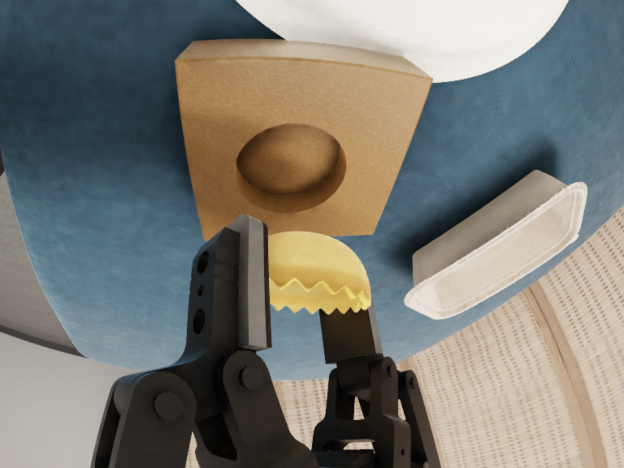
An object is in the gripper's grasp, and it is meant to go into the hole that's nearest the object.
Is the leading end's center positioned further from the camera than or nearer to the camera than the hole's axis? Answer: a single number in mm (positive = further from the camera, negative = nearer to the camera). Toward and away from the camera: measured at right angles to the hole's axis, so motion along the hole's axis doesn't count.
3

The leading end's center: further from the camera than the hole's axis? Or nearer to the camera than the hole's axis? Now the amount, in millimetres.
3 mm further

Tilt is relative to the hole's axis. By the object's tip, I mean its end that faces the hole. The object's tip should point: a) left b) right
a

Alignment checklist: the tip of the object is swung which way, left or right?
right

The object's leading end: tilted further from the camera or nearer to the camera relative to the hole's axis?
nearer

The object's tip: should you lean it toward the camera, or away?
away

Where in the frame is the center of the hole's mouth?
[291, 173]

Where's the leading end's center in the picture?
[304, 244]

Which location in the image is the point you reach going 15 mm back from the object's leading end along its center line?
[301, 285]

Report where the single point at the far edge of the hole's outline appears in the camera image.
[297, 212]

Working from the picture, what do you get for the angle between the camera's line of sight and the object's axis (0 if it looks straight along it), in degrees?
69

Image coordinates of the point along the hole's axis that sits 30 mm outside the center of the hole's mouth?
[299, 224]

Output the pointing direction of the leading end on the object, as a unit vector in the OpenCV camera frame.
[0.07, -0.91, 0.40]

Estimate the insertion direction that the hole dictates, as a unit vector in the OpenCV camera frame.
[-0.15, -0.76, 0.63]

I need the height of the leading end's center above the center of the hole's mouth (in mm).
37

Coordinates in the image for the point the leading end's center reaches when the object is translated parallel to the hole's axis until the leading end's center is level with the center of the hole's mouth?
[293, 178]
